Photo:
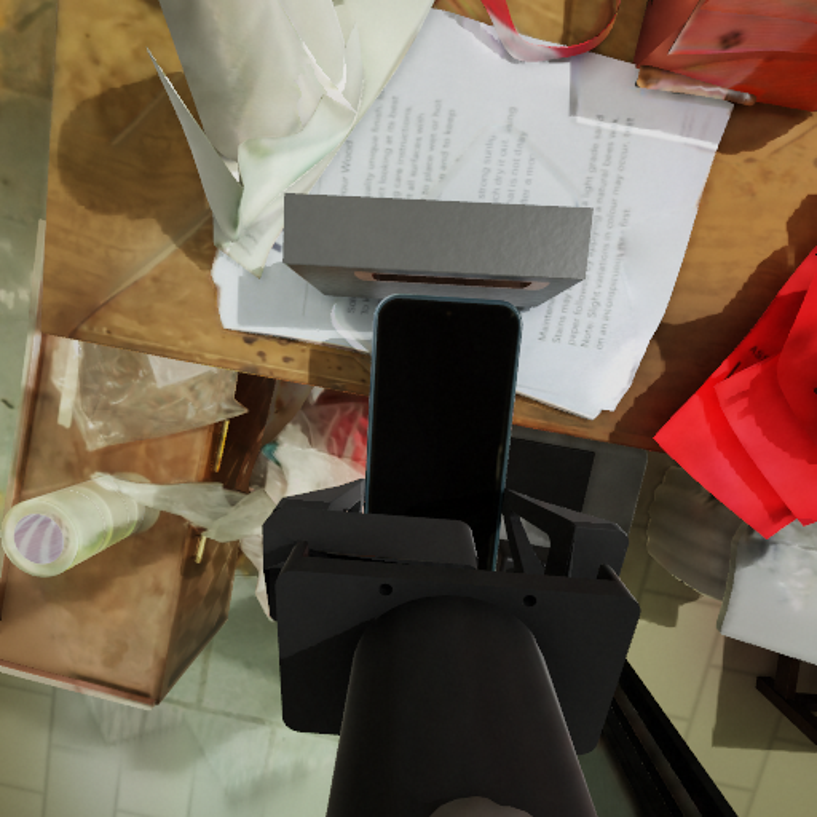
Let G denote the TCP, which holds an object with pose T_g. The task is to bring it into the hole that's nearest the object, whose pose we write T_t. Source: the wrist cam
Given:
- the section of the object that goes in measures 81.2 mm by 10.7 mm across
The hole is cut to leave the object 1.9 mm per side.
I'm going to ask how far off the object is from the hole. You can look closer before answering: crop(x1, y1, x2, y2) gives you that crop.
crop(330, 150, 750, 570)
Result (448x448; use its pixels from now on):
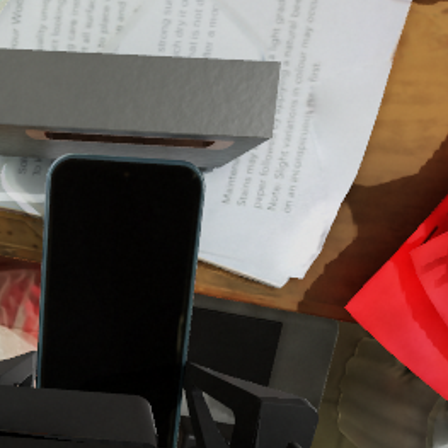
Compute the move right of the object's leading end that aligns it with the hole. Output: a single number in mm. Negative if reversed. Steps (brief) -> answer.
Leading end at (126, 157), hole at (127, 140)
Gap along the axis ≈ 8.6 mm
Pushed straight in, it lands at (128, 140)
Its miss has a component of 0.3 px right
Scale that way ≈ 1.98 px/mm
Offset = 0.3 / 1.98 = 0.2 mm
Answer: -0.2
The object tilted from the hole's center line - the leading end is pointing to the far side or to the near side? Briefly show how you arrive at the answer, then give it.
If it were straight, the object would be seen about 78° from end-on
It's seen about 80° from end-on
Its rear end leans 80 - 78 = 2° to the far side, so its leading end points to the near side
Answer: near side
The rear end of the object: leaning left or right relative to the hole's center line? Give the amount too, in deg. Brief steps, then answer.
Leading end at (126, 157)
50 mm back along its center line: (119, 254)
If it were straight, that would be at (119, 255)
The difference has a component of 0.4 px left
At about 1.91 px/mm, that's 0.4 / 1.91 = 0.2 mm
Its rear end leans asin(0.2 / 50) = 0° that way
Answer: 0 degrees
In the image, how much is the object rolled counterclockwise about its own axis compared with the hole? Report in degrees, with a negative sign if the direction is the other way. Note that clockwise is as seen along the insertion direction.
-1
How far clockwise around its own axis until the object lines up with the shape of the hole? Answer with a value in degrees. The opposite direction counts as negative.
-1
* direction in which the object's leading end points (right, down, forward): [0.06, -0.99, -0.14]
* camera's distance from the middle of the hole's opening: 20.2 cm
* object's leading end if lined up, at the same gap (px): (126, 157)
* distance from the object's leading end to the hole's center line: 0.2 mm
